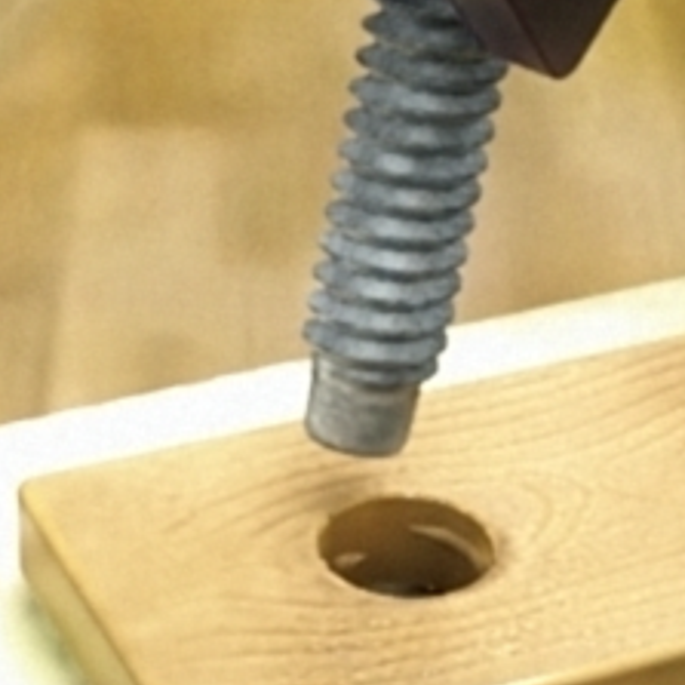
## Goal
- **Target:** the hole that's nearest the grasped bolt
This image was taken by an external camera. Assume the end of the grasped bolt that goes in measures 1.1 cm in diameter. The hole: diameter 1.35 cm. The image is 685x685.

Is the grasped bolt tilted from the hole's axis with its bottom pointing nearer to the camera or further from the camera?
Nearer

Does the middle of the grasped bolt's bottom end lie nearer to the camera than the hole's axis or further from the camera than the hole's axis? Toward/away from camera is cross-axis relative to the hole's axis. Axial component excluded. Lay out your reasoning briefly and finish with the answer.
Bottom at (353, 439), hole at (406, 544)
Gap along the axis ≈ 4.7 mm
Pushed straight in, it lands at (351, 489)
Its miss has a component of 51.3 px further from the camera
Scale that way ≈ 7.35 px/mm
Offset = 51.3 / 7.35 = 7.0 mm
=> Further

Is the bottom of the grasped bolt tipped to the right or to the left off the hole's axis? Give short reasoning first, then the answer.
Bottom at (353, 439)
30 mm back along its center line: (429, 71)
If it were straight, that would be at (369, 93)
The difference has a component of 58.9 px to the right
At about 13.7 px/mm, that's 58.9 / 13.7 = 4.3 mm
Its back end leans asin(4.3 / 30) = 8° that way, so its bottom points to the left
=> Left
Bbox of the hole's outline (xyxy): [318, 493, 493, 595]
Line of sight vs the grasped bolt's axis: 68°
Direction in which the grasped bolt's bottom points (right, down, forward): [-0.20, 0.89, 0.41]
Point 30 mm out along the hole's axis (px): (427, 201)
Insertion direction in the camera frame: [-0.06, 0.81, 0.59]
